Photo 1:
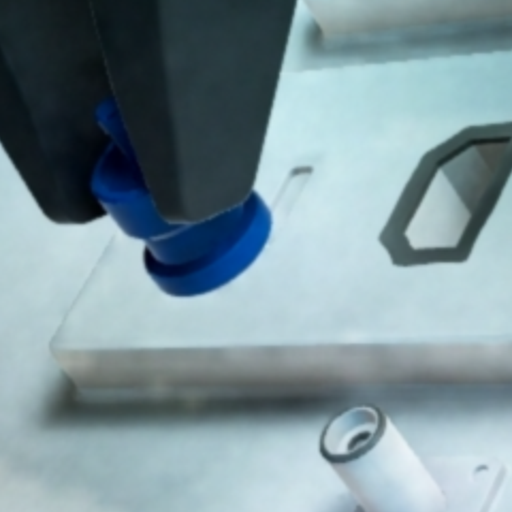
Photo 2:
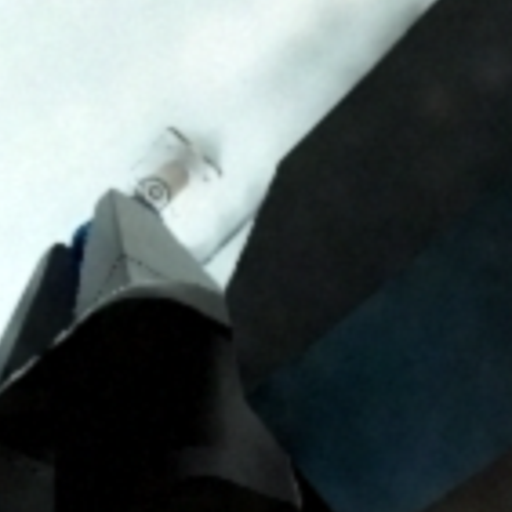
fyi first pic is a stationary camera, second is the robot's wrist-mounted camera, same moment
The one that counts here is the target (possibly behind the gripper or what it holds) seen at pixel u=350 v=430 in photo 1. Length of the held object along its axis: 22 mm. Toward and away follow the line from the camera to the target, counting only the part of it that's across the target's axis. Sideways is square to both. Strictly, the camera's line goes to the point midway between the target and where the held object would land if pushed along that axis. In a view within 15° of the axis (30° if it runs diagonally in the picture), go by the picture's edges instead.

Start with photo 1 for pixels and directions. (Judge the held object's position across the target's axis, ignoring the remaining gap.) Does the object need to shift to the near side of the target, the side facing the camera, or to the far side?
near
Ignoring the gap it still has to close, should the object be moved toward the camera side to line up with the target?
Yes
